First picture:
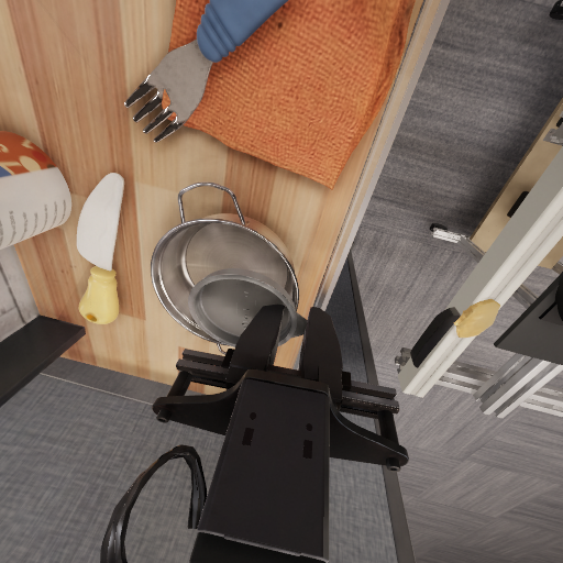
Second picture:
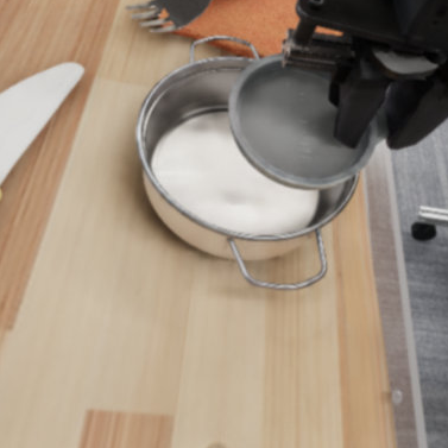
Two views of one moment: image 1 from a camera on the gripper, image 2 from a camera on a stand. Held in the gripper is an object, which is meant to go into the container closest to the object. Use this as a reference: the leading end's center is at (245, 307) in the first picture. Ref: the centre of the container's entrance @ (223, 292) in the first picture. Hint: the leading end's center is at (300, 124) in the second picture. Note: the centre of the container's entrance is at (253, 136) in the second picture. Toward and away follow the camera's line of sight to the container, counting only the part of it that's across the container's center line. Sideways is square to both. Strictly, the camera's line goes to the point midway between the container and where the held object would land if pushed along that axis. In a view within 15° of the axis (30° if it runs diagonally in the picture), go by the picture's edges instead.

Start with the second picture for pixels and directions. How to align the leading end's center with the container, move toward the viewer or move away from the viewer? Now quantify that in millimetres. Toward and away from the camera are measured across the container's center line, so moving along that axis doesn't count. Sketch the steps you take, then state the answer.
The second picture: leading end at (300, 124), container at (253, 136)
The first picture: leading end at (245, 307), container at (223, 292)
Let g be the gap along the axis, d the offset away from the second picture's camera, and s the offset to the right in the second picture
s ≈ 16.3 mm
In the second picture it looks 11.4 mm out along the axis: 0.64 g + 0.76 d - 0.04 s = 11.4
In the first picture it looks 1.7 mm out along the axis: 0.64 g - 0.77 d - 0.02 s = 1.7
Solving: g = 11.0 mm, d = 6.6 mm
So: toward, 6.6 mm
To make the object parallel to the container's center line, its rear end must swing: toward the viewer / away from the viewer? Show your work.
Leading end at (300, 124)
10 mm back along its center line: (307, 112)
If it were straight, that would be at (306, 109)
The difference has a component of 2.3 px toward the viewer
At about 1.74 px/mm, that's 2.3 / 1.74 = 1.3 mm
Its rear end leans asin(1.3 / 10) = 7° that way, so its leading end points away from the viewer
So: away
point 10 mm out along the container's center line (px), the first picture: (218, 301)
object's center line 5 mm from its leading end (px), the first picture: (243, 313)
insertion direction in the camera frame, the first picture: [0.13, -0.52, 0.84]
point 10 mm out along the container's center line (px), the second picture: (259, 122)
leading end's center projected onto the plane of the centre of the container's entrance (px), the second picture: (292, 140)
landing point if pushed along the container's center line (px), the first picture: (249, 297)
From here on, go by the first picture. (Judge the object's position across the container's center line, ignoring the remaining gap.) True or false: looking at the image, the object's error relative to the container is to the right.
True
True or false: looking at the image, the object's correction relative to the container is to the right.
False
